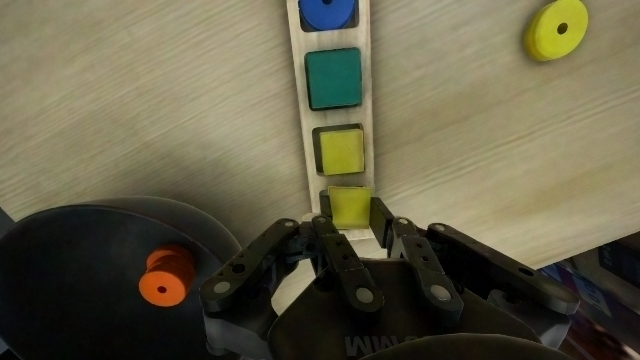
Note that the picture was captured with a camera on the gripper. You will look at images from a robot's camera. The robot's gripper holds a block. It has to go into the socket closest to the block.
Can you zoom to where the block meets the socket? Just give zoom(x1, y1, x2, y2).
zoom(300, 140, 410, 250)
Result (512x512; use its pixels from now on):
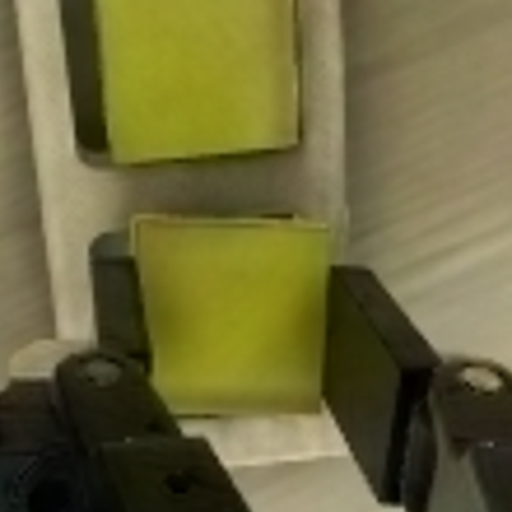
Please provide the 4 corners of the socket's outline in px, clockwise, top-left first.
(84, 234), (307, 210), (315, 406), (106, 429)
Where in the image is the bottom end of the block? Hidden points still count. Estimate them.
(219, 309)
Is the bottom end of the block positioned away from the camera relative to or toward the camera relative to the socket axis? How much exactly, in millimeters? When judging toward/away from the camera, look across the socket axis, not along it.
Toward, 5.0 mm
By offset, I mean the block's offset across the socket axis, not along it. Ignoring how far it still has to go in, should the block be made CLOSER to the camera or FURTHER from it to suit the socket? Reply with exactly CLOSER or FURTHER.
FURTHER
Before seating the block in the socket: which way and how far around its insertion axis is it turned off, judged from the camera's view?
clockwise 8.7°
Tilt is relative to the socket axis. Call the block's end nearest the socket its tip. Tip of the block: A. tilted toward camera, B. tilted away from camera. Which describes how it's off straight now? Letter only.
B
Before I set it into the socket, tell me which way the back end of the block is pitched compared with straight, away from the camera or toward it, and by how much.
Toward the camera by 13.2°
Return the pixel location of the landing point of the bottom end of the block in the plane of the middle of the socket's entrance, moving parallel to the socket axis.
(213, 293)
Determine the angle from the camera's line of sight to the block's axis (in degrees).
13.7°
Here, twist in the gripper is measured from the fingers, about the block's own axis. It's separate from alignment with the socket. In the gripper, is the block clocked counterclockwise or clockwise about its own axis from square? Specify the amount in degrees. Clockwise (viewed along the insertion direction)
Clockwise, 0.2°
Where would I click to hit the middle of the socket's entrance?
(203, 323)
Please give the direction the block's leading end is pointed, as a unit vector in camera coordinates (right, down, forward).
[-0.04, -0.05, 1.00]
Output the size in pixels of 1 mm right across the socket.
5.5
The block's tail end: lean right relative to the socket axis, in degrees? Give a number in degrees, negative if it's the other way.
5.3
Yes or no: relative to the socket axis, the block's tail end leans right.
Yes
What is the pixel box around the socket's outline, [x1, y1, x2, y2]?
[84, 210, 315, 429]
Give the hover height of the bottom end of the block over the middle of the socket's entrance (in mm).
6.9 mm
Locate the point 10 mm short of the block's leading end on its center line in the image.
(229, 319)
